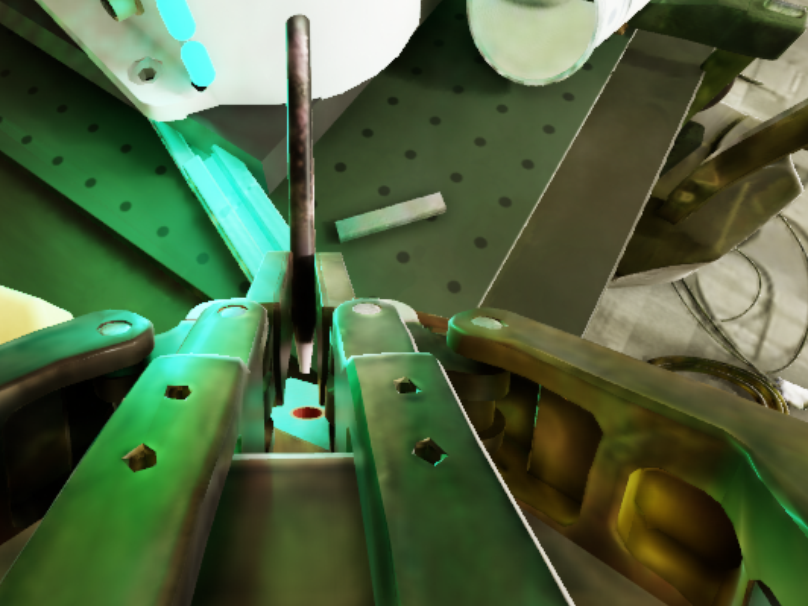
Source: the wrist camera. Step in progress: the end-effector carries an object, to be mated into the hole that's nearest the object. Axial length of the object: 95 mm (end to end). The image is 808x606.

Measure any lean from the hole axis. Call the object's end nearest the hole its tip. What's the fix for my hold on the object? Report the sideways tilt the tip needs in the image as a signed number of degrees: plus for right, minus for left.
3°
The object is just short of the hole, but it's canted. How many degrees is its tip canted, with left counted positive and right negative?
+3°
